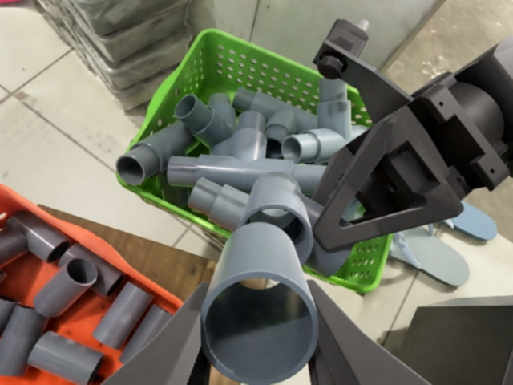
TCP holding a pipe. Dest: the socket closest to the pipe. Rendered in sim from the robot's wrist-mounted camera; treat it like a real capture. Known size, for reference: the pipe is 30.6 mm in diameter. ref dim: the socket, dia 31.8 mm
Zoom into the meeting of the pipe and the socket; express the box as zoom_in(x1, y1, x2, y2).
zoom_in(130, 125, 390, 385)
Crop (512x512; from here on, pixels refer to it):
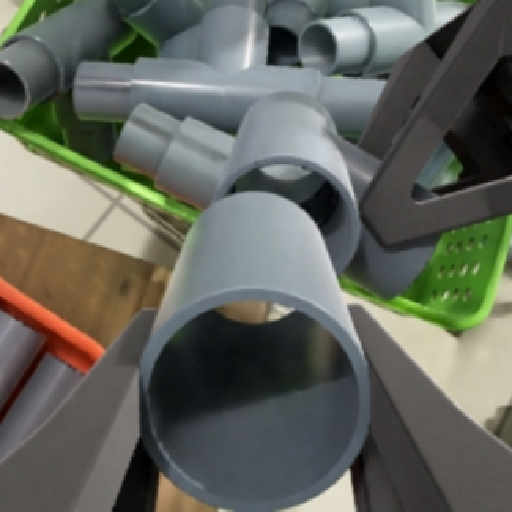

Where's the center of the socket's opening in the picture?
(283,228)

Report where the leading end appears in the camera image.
(254,262)

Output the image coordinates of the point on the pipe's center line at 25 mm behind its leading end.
(253,307)

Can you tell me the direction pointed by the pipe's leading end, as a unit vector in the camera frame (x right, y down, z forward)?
[0.01, -0.12, 0.99]

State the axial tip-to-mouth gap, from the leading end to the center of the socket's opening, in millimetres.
24.9 mm

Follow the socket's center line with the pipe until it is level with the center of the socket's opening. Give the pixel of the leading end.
(260,220)

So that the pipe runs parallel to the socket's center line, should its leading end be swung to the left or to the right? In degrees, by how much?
right, 2.8 degrees

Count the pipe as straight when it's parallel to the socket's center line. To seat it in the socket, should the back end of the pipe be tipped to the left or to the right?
left

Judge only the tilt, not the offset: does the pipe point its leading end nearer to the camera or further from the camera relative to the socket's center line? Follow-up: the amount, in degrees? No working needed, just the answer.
further, 6.3 degrees

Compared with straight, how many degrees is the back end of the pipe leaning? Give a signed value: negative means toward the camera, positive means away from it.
-6.3°

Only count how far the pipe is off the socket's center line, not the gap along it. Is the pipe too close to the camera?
Yes.

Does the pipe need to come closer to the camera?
No.
